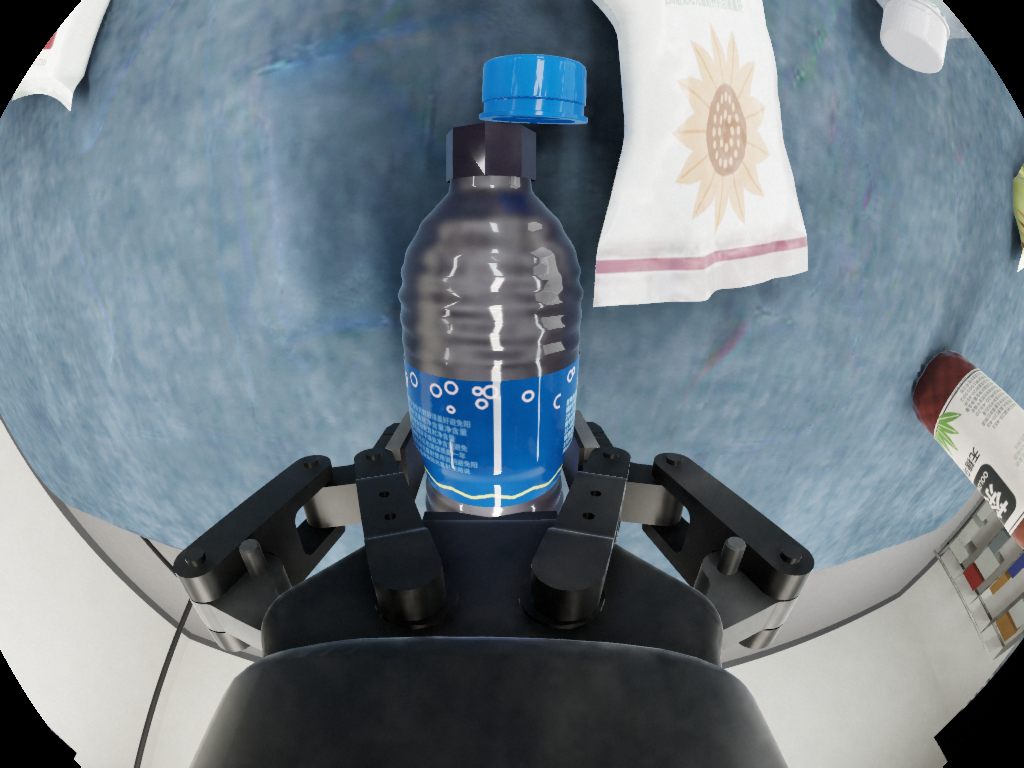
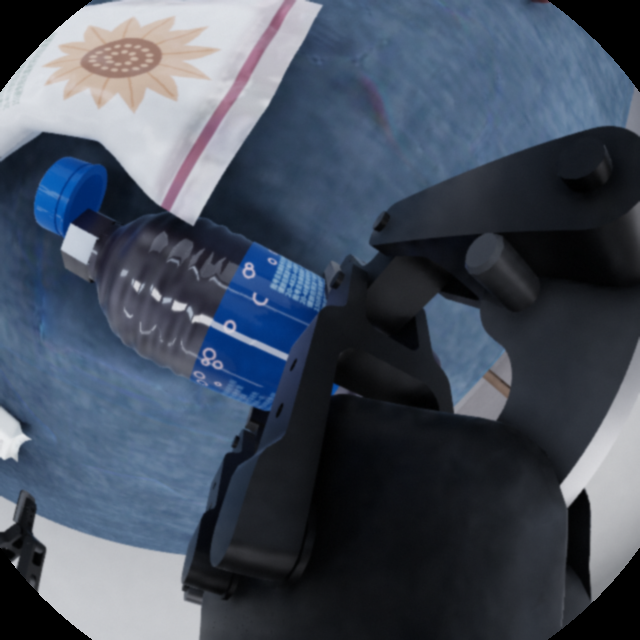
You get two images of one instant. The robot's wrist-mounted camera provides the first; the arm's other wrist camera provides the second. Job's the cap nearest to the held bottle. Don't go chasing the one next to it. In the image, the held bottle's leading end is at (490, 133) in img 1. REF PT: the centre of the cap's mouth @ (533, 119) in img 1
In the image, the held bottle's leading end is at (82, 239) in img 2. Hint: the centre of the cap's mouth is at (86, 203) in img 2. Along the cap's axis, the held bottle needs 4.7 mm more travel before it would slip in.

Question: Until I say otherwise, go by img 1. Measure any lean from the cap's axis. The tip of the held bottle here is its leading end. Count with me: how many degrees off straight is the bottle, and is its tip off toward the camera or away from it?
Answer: 11 degrees, away from the camera.

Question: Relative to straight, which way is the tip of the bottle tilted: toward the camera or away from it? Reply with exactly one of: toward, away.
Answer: away

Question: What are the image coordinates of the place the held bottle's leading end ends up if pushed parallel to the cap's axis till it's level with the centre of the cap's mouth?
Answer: (490, 117)

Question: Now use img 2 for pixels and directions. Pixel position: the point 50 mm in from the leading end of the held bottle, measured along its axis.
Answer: (180, 290)

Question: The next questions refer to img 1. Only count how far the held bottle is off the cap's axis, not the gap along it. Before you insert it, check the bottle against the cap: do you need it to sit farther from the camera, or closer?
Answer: Farther

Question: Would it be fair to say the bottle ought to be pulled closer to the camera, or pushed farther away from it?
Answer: pushed

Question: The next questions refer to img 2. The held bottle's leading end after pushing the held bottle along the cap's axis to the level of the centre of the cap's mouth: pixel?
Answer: (73, 235)

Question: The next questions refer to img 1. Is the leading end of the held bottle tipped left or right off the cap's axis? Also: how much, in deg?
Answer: left, 1°

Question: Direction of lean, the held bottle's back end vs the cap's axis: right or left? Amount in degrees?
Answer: right, 1°

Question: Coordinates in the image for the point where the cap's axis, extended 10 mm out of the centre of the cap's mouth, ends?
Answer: (532, 150)

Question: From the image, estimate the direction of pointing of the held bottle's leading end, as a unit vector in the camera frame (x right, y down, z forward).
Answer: [0.00, -0.92, -0.39]

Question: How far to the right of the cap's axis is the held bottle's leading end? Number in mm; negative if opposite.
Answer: -12.6

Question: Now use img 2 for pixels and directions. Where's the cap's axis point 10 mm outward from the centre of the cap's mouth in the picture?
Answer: (104, 211)

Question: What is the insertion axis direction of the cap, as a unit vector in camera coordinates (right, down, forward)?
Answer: [-0.81, -0.34, -0.48]

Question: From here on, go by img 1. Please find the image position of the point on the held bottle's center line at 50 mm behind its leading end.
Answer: (490, 296)
